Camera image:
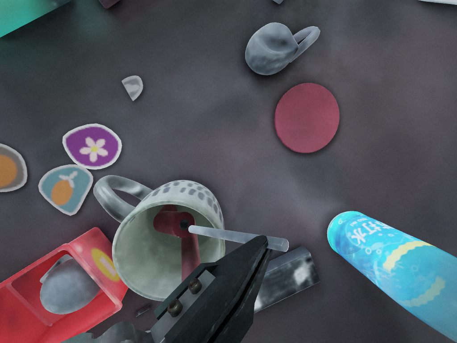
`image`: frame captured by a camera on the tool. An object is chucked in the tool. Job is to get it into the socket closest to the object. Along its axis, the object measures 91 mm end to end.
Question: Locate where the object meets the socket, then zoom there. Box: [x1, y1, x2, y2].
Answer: [140, 160, 240, 260]
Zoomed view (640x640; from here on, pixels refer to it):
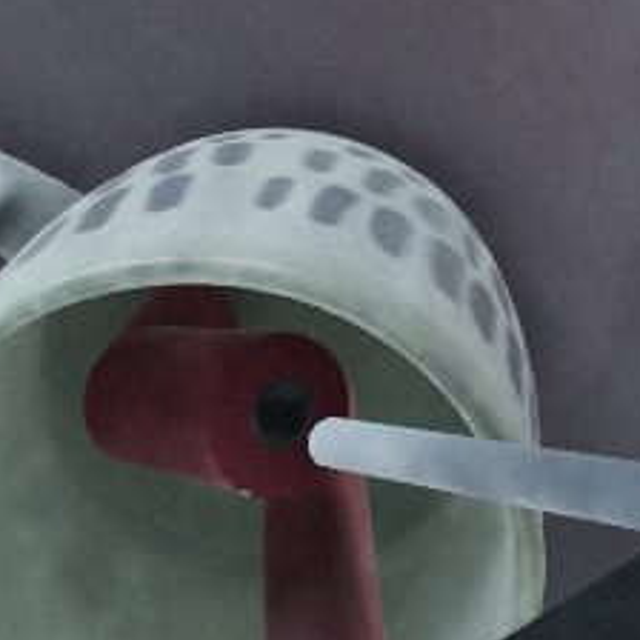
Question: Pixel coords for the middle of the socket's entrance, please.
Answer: [282, 413]
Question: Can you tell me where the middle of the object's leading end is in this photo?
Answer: [326, 441]
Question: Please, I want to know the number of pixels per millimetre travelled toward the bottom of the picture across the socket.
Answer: 7.1
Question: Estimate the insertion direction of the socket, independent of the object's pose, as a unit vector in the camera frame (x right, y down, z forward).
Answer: [-0.70, 0.13, 0.70]
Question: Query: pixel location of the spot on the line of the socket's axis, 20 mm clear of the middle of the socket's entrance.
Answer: [359, 424]
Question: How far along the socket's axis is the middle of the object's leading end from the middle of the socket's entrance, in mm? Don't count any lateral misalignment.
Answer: 16.8 mm
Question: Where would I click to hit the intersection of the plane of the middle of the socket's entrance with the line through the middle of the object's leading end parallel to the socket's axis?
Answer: [263, 430]
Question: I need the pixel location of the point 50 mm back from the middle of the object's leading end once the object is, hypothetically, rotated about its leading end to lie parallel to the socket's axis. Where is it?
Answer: [587, 483]
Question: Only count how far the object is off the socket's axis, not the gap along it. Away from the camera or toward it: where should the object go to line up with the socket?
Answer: Away from it
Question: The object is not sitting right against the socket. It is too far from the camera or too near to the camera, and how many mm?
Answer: Too near to the camera, by 2.6 mm.
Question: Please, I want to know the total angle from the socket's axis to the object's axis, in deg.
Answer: 1°
